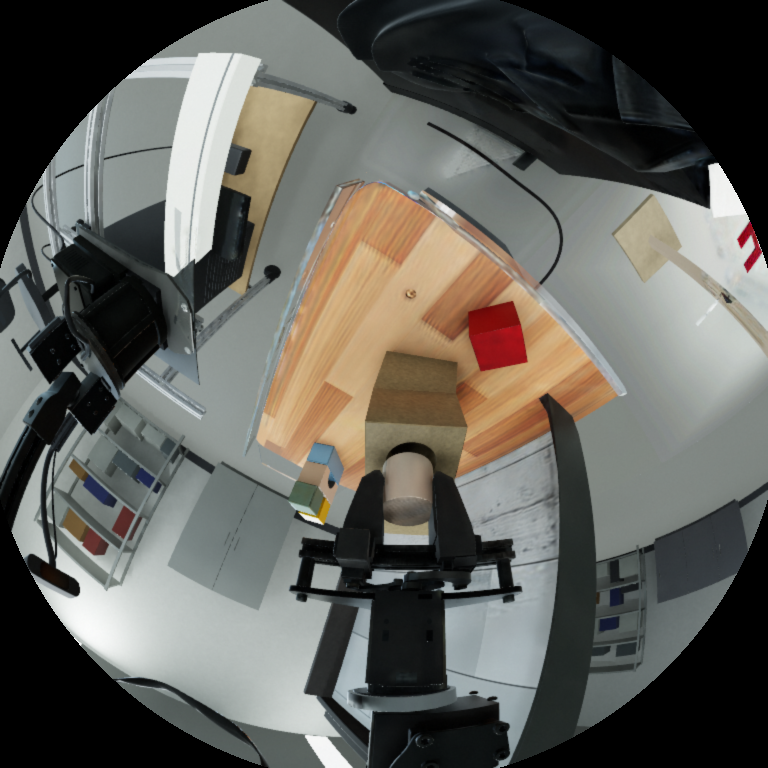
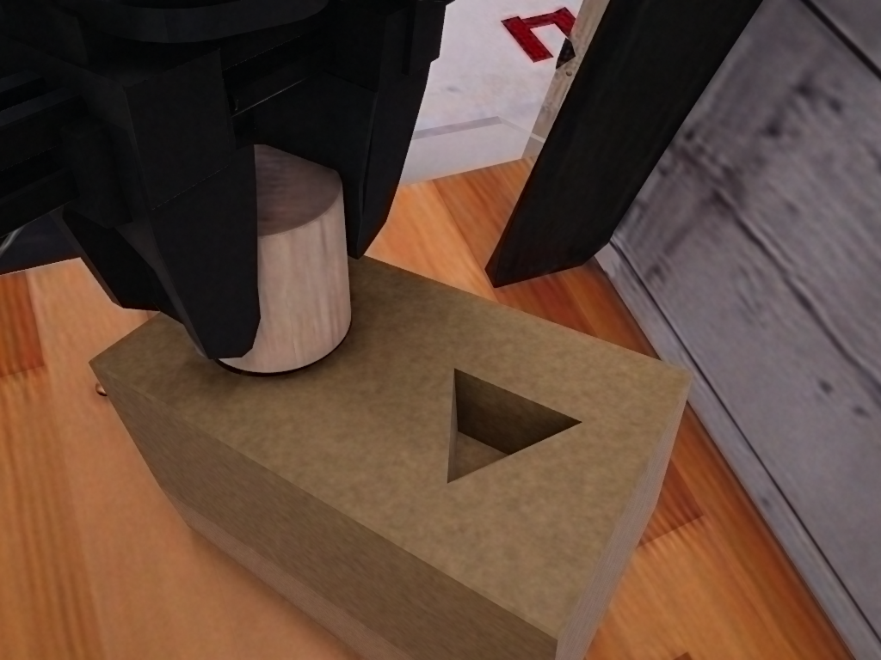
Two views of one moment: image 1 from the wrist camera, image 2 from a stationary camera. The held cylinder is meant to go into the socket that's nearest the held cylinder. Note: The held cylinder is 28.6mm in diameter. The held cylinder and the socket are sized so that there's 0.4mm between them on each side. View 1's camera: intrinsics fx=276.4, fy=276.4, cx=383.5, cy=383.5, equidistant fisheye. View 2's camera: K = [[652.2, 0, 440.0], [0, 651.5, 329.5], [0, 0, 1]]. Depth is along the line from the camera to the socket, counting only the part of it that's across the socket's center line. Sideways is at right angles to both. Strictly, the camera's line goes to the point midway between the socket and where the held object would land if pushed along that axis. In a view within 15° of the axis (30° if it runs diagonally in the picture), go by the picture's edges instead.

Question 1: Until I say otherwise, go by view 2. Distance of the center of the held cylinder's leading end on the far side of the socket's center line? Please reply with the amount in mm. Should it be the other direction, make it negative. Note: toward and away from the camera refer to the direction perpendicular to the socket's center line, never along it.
-3
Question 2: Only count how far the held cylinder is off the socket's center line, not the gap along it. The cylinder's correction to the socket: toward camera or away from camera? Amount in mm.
Away from camera, 3 mm.
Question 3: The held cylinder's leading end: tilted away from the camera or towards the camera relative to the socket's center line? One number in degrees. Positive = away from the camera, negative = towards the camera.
4.3
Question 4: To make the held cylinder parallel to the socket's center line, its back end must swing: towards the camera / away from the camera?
Away
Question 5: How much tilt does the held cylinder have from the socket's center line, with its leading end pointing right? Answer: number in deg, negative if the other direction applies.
-4.5
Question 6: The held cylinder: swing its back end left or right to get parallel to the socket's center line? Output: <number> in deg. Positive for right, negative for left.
-4.5
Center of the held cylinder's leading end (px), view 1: [407, 469]
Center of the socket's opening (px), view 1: [411, 462]
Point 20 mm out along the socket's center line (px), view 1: [411, 486]
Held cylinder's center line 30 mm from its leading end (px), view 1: [407, 512]
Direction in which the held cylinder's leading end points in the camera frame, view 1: [0.06, -0.51, 0.86]
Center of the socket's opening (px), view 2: [280, 325]
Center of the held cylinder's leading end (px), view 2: [277, 320]
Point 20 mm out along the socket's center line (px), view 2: [256, 242]
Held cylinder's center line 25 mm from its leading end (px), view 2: [258, 212]
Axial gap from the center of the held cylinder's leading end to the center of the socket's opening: 4 mm
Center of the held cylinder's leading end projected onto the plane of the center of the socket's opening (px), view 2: [281, 334]
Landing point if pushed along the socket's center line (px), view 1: [407, 465]
